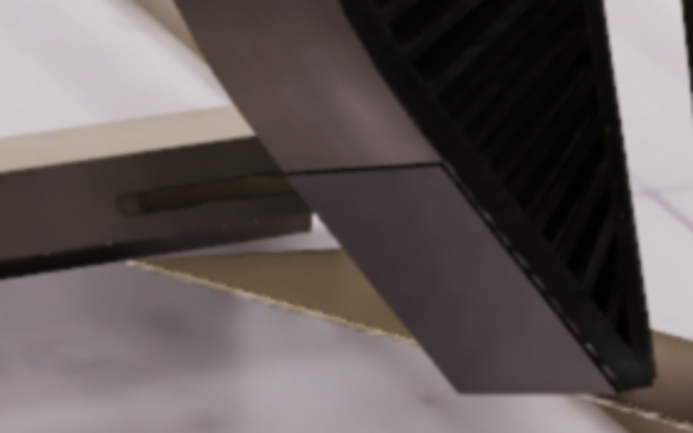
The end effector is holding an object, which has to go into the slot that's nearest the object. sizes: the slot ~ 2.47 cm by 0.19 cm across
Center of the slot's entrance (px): (253, 186)
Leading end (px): (237, 257)
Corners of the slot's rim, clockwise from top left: (136, 193), (366, 159), (368, 179), (138, 214)
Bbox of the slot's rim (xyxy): [136, 159, 368, 214]
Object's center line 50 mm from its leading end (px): (548, 348)
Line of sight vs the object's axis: 33 degrees
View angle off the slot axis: 30 degrees
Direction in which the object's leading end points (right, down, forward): [-0.52, -0.15, 0.84]
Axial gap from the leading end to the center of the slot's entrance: 0.44 cm
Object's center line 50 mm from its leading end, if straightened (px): (531, 271)
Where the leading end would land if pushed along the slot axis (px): (214, 256)
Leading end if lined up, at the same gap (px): (277, 187)
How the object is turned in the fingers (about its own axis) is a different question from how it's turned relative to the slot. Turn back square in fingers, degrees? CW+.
-5°
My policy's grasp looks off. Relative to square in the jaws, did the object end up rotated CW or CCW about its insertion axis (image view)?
CW
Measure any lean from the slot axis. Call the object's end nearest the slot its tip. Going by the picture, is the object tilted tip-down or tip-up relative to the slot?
tip-up
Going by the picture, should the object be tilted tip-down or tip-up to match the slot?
tip-down
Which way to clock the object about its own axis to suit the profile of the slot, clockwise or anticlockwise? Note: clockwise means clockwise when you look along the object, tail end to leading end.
Anticlockwise
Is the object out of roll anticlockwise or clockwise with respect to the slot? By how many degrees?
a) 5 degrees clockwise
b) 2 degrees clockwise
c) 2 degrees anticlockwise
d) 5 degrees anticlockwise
a
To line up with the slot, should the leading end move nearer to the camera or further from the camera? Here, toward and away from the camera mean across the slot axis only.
Further
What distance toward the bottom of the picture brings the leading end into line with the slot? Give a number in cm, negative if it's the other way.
-0.66
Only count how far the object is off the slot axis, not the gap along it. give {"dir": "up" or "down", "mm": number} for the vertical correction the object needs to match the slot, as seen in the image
{"dir": "up", "mm": 6.6}
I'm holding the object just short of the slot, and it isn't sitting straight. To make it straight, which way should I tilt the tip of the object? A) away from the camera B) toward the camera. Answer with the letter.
A
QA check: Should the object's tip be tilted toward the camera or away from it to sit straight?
The tip should be tilted 3° away from the camera.
